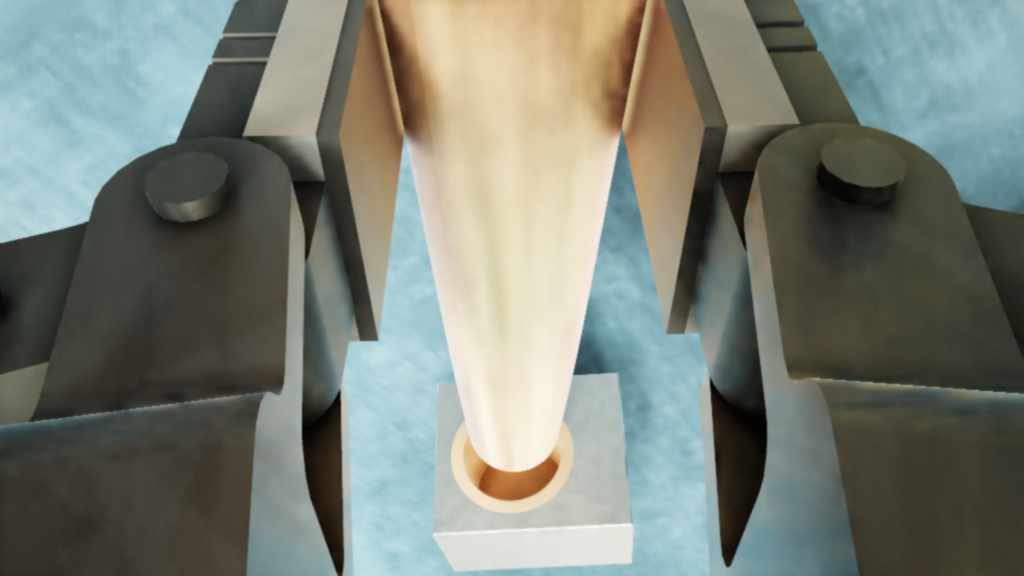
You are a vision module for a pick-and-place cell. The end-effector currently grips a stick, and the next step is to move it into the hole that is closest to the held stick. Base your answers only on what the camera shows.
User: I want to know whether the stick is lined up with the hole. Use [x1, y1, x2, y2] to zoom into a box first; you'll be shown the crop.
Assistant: [250, 146, 680, 576]
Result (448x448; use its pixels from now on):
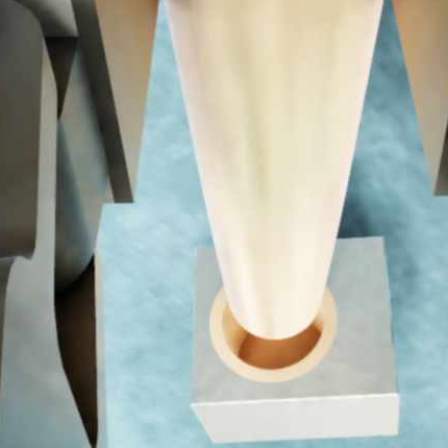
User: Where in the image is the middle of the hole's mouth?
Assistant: (272, 319)
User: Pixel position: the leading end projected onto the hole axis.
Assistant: (266, 295)
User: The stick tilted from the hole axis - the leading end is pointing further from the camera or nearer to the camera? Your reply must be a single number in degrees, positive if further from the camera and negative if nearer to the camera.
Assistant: 10
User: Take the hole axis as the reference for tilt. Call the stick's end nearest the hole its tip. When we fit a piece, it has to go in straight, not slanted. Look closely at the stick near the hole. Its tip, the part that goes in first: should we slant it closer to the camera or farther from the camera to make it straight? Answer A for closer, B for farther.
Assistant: A
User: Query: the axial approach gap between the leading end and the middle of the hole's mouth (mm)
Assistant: 15.5
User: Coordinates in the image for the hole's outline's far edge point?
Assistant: (260, 274)
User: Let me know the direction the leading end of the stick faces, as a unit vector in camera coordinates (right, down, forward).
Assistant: [0.00, 0.41, 0.91]
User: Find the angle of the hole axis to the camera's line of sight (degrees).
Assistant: 23
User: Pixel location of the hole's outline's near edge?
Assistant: (285, 367)
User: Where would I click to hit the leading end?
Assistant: (274, 293)
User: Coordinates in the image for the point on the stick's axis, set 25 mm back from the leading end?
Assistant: (274, 263)
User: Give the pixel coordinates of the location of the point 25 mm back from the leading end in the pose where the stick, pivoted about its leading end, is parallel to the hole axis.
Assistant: (263, 248)
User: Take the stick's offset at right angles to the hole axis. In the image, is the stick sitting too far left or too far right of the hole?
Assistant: Right
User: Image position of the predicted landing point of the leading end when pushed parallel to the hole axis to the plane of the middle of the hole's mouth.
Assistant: (281, 317)
